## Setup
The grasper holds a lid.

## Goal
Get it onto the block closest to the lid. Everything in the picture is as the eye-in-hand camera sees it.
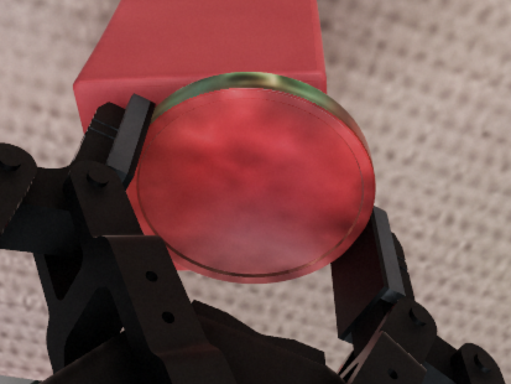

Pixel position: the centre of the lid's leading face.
(251, 176)
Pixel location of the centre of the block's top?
(211, 183)
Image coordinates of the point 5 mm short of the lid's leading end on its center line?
(250, 187)
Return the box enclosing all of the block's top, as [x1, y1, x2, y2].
[69, 69, 331, 276]
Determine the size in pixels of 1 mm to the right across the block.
3.3
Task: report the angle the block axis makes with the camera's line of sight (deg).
37.9°
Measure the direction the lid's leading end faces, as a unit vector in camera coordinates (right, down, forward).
[0.03, -0.51, 0.86]
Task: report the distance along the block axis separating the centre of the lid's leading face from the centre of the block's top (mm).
2.3 mm
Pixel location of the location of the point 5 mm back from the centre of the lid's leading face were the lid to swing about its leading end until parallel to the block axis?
(250, 187)
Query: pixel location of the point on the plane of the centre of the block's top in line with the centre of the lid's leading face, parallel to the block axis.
(251, 172)
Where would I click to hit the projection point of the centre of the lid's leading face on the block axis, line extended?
(210, 188)
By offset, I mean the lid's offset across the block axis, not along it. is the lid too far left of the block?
no
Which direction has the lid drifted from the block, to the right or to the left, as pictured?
It has drifted to the right.
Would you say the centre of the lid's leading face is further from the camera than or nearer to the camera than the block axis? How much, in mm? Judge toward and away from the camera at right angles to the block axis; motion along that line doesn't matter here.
nearer, 5.5 mm
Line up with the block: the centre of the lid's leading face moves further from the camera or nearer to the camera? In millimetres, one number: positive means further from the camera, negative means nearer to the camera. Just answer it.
+5.5
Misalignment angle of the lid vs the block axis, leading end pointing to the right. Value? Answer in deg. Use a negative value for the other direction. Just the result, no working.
+0.7
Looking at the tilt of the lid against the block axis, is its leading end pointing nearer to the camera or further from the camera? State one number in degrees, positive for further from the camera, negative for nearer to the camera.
-0.8
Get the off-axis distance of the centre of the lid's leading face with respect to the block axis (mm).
12.8 mm
